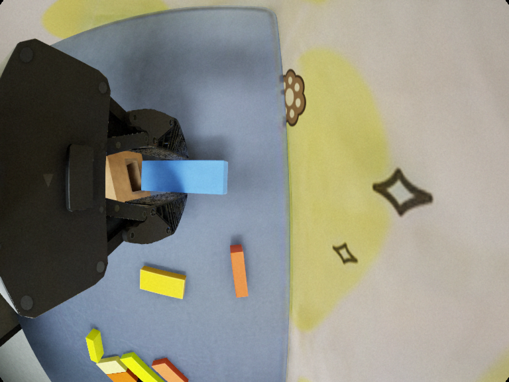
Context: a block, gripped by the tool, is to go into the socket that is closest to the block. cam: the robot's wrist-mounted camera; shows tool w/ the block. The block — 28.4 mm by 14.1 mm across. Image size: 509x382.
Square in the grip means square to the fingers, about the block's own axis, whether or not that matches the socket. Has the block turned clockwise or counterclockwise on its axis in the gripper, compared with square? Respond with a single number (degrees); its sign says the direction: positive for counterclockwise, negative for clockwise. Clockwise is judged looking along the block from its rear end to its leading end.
-1
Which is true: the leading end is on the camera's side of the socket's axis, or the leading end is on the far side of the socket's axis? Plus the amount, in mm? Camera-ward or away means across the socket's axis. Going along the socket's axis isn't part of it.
8.3 mm to the far side
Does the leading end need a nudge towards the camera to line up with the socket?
Yes
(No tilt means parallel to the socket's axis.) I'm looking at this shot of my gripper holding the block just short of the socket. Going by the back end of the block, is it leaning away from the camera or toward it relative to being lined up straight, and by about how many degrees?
Away from the camera, 5°
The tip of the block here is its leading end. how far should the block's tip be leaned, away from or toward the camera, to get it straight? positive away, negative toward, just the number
+5°
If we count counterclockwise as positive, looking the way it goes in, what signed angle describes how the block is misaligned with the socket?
-5°
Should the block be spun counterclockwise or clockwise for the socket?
Counterclockwise
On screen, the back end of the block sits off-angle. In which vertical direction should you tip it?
Up
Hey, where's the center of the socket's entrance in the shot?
(134, 175)
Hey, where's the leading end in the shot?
(145, 175)
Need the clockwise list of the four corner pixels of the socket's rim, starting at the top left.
(125, 161), (137, 160), (143, 189), (132, 192)
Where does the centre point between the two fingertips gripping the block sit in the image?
(183, 176)
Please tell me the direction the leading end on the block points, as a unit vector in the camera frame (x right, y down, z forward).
[-0.99, -0.04, 0.13]
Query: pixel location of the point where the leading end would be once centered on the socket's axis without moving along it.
(138, 174)
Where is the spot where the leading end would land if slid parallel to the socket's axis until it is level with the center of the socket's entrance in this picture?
(141, 177)
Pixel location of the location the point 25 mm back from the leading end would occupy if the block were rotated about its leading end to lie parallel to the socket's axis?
(163, 169)
